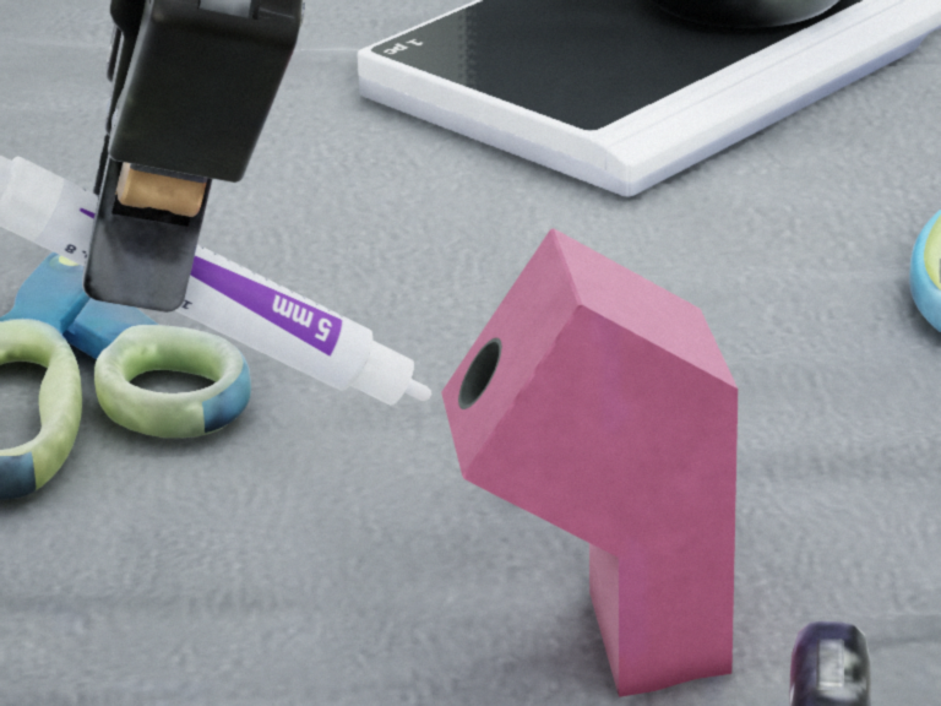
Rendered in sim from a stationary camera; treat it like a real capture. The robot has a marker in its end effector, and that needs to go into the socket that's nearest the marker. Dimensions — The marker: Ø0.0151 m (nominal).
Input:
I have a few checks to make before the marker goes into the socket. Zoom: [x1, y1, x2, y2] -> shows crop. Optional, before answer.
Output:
[90, 180, 500, 590]
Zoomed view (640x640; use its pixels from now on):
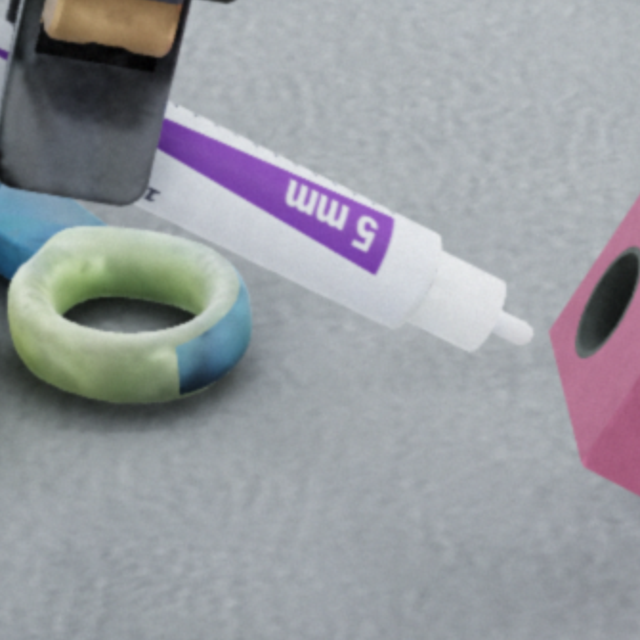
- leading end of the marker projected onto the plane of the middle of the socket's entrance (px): [577, 362]
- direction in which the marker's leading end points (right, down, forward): [0.84, 0.42, 0.33]
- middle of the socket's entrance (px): [608, 302]
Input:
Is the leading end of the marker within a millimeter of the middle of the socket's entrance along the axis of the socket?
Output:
no
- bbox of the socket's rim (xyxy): [579, 252, 639, 351]
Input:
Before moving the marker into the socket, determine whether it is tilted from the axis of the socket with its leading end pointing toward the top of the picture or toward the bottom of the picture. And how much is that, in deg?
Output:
1° up
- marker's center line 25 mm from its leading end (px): [382, 265]
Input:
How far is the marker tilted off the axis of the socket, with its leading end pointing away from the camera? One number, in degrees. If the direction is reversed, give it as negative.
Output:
1
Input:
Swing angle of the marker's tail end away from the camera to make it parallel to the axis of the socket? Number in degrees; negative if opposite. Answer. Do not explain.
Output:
1
